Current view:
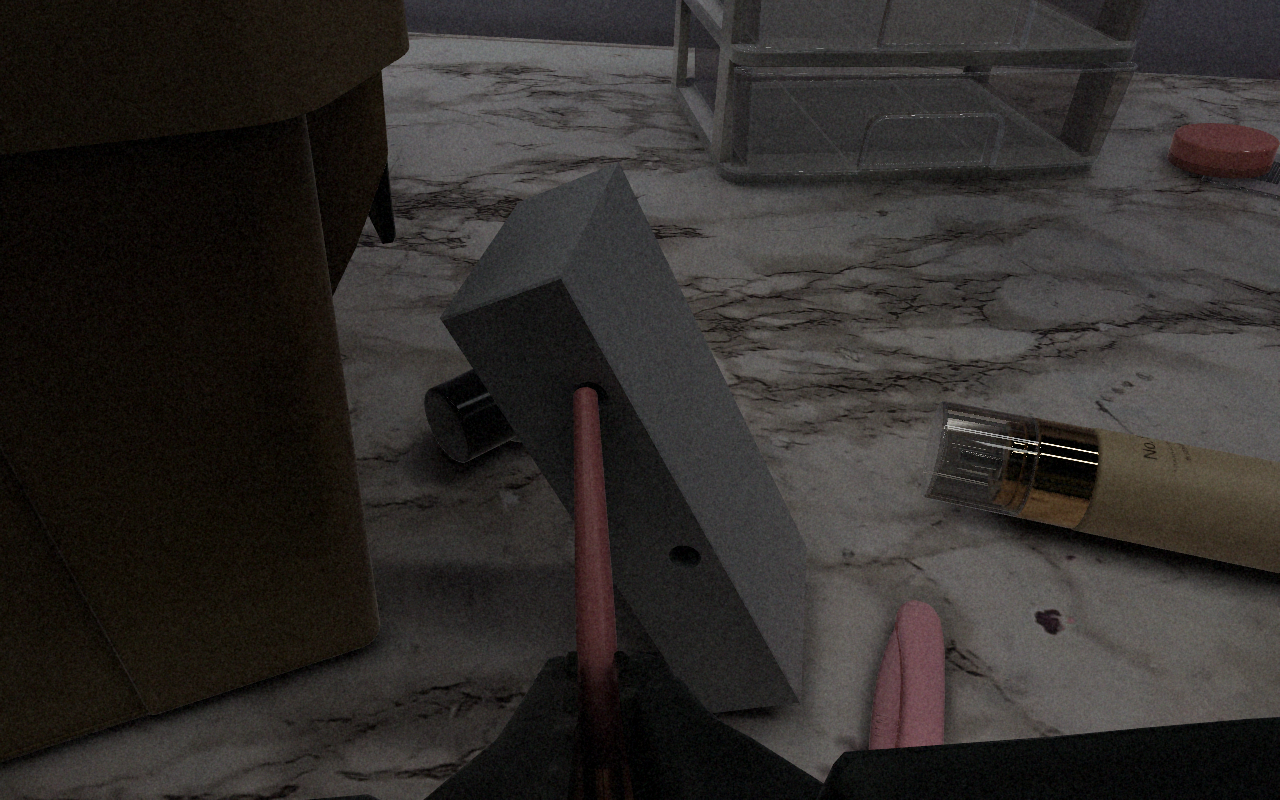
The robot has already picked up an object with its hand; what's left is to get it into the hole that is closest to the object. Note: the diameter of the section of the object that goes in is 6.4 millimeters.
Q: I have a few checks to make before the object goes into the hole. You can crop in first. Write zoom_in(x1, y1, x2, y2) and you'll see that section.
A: zoom_in(490, 330, 710, 550)
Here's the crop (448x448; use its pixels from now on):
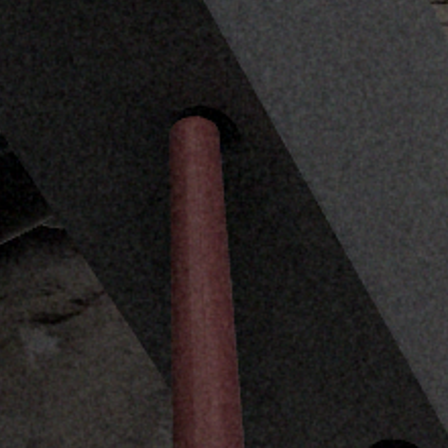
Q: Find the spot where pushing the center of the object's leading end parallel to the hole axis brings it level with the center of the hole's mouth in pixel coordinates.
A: x=200, y=107
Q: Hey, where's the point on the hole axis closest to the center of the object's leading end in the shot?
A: x=197, y=154
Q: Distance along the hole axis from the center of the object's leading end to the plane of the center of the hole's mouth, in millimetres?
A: 3.0 mm
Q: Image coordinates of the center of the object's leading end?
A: x=193, y=125
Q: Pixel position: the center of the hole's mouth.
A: x=204, y=136
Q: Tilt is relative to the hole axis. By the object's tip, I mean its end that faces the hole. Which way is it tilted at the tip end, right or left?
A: left
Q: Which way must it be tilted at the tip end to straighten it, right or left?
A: right
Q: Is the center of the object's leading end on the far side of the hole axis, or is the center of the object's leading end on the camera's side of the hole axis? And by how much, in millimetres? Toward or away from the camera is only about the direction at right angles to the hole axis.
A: Camera's side, 3.1 mm
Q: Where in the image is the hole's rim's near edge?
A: x=214, y=108
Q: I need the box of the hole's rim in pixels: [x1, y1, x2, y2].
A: [168, 106, 240, 165]
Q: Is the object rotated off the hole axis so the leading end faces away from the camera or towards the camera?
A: Towards
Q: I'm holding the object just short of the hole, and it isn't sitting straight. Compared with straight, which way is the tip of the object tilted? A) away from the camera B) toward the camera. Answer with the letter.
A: B
